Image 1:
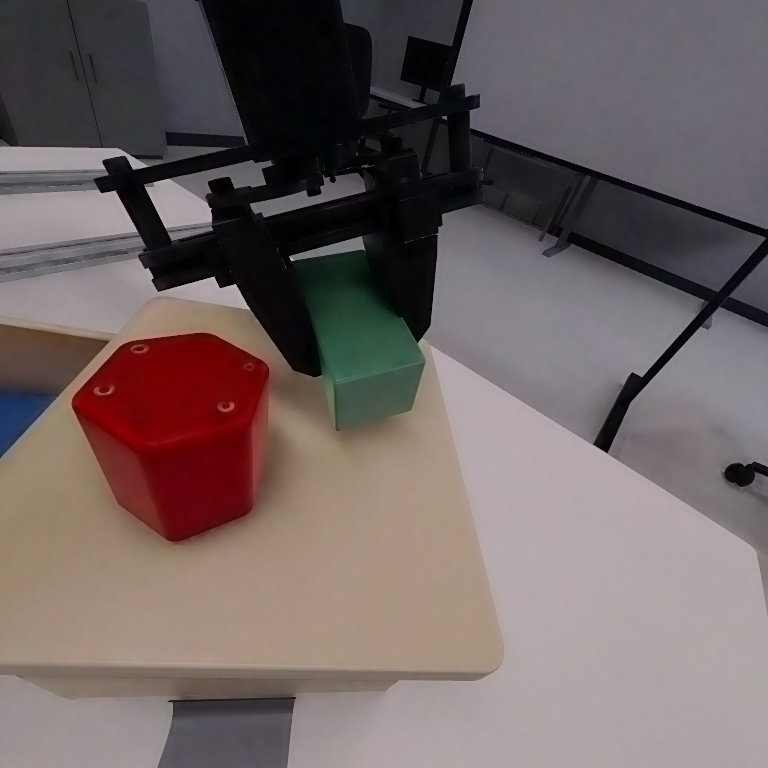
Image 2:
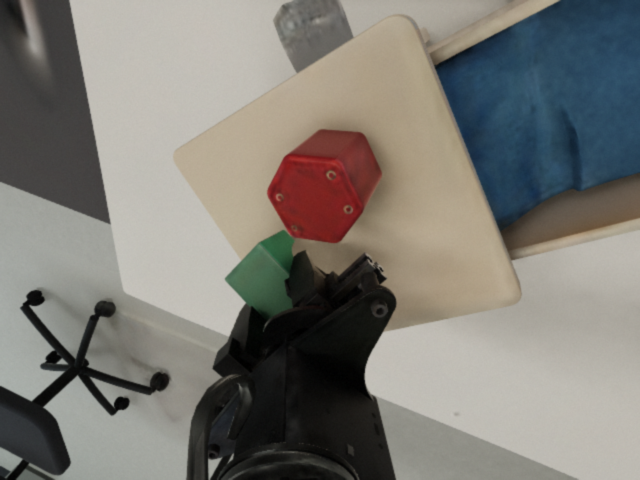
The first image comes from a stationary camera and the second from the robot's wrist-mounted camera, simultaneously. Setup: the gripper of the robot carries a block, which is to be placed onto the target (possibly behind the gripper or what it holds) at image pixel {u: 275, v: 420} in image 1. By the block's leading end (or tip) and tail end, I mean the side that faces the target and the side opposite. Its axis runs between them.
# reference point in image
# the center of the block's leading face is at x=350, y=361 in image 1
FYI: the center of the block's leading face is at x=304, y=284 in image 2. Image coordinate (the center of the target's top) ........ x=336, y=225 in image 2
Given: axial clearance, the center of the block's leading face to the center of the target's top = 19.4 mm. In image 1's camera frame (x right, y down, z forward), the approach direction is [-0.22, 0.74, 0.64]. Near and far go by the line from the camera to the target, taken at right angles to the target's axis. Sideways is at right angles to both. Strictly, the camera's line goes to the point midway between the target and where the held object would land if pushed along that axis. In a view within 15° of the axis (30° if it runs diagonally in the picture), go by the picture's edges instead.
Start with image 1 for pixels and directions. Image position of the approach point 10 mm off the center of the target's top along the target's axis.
x=276, y=402
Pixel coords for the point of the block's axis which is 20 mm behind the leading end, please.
x=349, y=325
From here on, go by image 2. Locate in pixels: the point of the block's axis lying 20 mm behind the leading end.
x=291, y=298
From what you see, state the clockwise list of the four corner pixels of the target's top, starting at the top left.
x=167, y=154, x=406, y=2, x=528, y=306, x=298, y=349
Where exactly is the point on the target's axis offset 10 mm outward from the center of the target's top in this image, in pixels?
x=331, y=234
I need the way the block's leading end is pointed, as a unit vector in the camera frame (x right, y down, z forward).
[0.29, -0.24, 0.93]
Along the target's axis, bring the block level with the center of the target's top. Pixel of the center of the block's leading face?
x=315, y=265
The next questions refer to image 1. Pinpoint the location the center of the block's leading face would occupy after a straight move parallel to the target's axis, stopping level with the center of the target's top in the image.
x=343, y=395
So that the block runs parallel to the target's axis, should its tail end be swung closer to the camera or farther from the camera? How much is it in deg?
12 degrees farther
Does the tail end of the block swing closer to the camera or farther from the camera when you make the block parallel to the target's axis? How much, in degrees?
12 degrees farther
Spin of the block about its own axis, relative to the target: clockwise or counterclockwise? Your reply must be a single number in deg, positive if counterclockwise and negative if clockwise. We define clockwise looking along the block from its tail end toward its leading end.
21
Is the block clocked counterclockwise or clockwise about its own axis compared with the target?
Counterclockwise
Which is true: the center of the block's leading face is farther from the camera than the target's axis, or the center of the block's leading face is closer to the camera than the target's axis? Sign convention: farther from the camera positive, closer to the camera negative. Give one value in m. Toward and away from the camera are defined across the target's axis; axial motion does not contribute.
0.018
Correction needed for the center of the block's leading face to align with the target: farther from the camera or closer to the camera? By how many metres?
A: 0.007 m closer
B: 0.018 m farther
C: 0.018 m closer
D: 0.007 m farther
C
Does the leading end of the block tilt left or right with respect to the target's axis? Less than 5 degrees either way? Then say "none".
Right
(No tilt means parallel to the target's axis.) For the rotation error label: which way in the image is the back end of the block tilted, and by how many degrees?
Left, 9°
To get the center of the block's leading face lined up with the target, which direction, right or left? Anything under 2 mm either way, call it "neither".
Left
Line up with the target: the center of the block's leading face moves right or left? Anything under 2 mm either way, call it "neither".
Left
